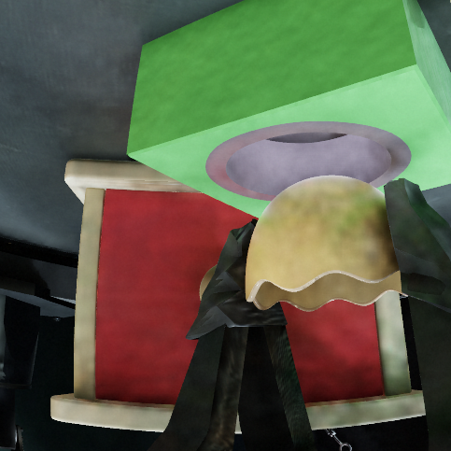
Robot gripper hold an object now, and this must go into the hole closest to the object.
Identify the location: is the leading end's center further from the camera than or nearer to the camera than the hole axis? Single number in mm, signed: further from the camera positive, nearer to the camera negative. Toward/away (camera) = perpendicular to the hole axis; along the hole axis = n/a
2.0
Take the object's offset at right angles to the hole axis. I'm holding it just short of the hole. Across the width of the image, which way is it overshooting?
To the right.
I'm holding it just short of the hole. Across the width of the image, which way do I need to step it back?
To the left.
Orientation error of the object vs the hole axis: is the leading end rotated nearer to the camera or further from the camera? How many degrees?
Further, 1°
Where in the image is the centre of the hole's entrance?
(308, 169)
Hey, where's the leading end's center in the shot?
(325, 181)
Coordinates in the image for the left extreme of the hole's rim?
(226, 174)
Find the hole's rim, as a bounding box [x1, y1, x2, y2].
[226, 132, 391, 196]
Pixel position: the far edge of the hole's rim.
(311, 196)
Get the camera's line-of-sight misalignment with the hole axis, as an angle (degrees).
68°
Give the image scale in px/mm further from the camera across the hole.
1.5
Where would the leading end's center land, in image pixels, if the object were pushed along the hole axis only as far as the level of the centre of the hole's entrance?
(324, 171)
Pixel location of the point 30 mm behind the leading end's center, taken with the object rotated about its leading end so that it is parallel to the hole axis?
(334, 296)
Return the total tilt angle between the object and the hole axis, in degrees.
1°
